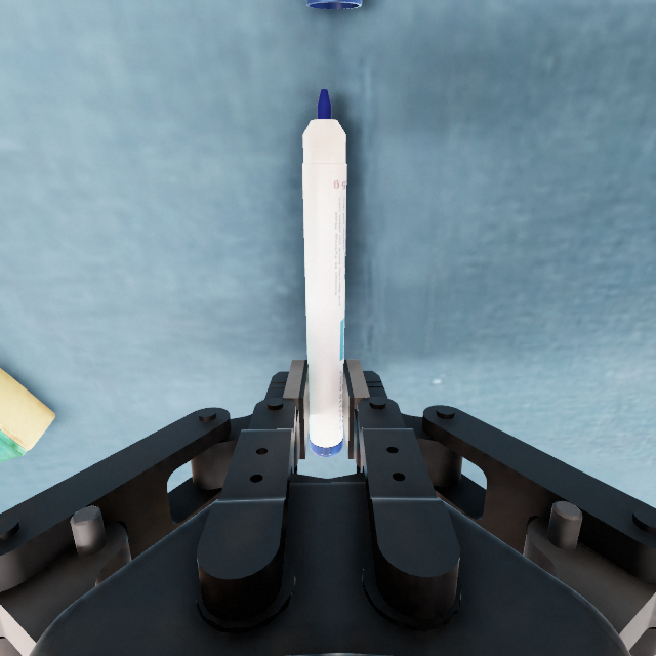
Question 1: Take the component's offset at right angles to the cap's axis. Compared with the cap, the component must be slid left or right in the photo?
Right

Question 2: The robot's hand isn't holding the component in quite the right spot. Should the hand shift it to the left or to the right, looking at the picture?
It should shift it to the right.

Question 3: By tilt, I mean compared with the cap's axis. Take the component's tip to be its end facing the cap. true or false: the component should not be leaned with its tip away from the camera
true

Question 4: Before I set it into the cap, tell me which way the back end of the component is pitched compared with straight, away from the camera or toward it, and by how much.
Toward the camera by 10.1°

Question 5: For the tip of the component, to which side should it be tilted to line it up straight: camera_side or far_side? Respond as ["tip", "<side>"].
["tip", "camera_side"]
